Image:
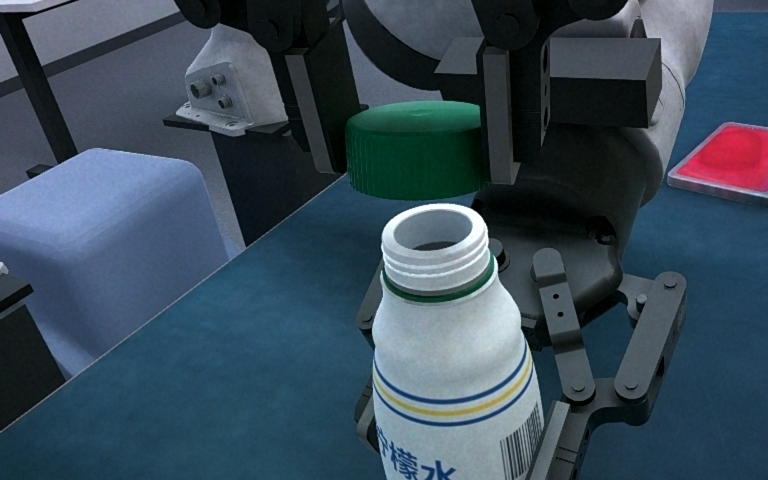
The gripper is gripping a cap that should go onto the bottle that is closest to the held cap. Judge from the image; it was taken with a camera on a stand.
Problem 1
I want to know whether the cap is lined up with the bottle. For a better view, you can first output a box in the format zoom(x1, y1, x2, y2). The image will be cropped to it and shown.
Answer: zoom(320, 40, 720, 440)
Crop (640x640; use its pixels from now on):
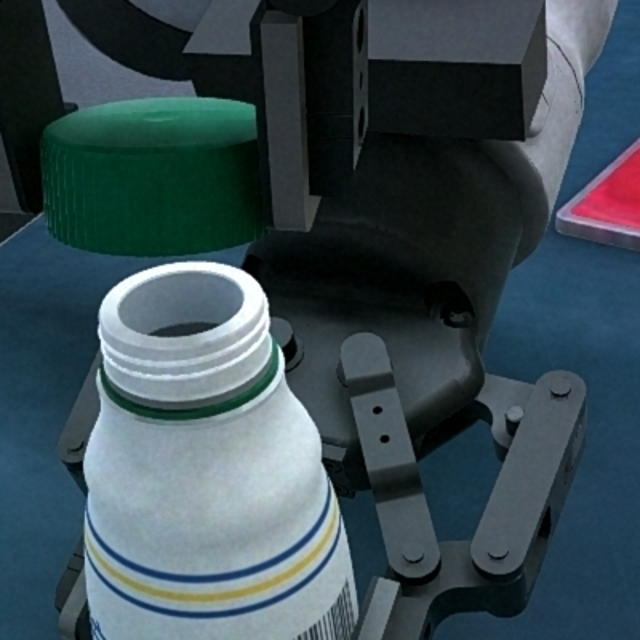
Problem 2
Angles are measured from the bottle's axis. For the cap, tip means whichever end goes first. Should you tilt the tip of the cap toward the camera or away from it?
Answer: away
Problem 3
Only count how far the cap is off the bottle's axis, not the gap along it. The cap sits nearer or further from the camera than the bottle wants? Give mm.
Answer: Nearer, 19.8 mm.
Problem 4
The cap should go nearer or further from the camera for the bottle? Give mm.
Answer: Further, 19.8 mm.
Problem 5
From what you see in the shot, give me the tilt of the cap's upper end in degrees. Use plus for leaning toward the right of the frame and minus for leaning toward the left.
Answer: 5°
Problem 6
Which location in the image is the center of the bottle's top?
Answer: [180, 301]
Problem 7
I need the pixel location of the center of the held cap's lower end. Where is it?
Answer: [164, 217]
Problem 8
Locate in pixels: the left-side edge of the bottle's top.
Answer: [96, 313]
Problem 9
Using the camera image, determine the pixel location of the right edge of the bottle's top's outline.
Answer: [264, 290]
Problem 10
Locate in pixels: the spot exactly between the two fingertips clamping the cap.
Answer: [158, 167]
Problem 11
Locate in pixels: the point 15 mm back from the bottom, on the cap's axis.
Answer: [160, 132]
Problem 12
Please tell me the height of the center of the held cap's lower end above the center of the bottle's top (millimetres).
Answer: 29.4 mm
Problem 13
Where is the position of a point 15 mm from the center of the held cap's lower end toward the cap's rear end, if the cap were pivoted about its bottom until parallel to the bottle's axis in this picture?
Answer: [153, 137]
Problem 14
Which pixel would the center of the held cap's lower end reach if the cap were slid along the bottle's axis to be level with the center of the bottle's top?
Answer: [183, 355]
